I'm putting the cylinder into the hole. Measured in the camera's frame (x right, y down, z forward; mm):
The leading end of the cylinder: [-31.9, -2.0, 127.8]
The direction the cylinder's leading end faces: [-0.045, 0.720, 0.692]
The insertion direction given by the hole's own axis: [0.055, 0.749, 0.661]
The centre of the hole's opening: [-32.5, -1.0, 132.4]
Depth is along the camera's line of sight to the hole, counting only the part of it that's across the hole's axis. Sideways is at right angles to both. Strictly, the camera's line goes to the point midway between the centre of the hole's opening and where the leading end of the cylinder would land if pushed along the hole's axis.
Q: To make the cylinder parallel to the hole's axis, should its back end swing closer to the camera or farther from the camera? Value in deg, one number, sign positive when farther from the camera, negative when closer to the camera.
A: 4

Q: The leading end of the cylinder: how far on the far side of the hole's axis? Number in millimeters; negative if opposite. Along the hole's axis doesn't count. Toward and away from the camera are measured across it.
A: -2.9

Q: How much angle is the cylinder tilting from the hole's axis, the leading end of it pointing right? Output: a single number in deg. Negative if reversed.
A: -5
